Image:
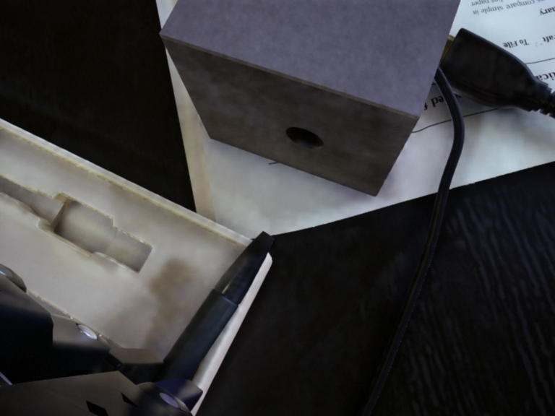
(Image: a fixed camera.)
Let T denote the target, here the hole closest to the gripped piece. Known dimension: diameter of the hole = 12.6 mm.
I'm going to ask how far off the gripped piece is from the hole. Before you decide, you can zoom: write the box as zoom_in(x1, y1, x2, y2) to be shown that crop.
zoom_in(110, 50, 410, 350)
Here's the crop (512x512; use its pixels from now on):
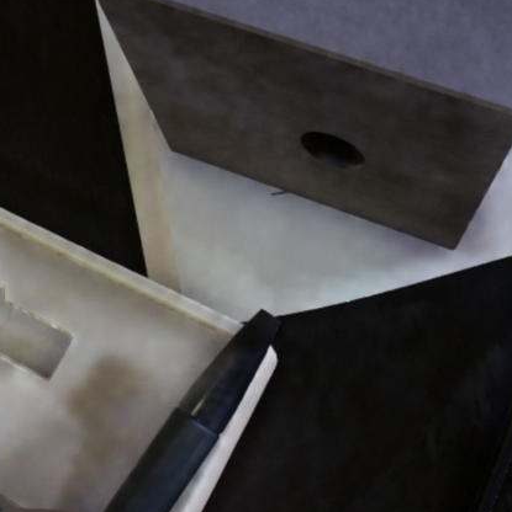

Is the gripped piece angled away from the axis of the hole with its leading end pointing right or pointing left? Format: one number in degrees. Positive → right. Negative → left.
11.6

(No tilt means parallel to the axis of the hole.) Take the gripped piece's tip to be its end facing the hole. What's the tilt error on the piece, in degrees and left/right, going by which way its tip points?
11.6° right

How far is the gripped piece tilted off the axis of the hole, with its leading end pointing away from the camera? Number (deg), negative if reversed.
-5.9

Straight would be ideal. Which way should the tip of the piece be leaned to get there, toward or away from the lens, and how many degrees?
Away from the lens, 5.9°

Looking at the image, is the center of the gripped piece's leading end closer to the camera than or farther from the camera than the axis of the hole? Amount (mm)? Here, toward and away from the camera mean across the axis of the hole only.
farther, 1 mm

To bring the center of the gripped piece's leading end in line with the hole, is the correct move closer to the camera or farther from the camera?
closer

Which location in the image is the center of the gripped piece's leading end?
(270, 314)

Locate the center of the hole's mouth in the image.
(332, 151)

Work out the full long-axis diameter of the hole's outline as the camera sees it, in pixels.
70 px

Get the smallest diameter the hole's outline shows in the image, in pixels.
29 px

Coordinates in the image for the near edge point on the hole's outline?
(338, 137)

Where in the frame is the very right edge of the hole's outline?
(364, 164)

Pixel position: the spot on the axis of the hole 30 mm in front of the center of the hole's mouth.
(269, 300)

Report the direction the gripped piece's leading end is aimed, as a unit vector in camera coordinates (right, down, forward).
[0.56, -0.82, 0.13]

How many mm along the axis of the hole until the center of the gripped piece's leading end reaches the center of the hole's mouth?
32 mm

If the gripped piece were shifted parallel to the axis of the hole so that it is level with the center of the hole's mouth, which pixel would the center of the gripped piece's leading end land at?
(337, 156)

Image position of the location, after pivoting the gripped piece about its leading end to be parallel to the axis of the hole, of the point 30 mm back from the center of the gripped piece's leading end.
(200, 482)
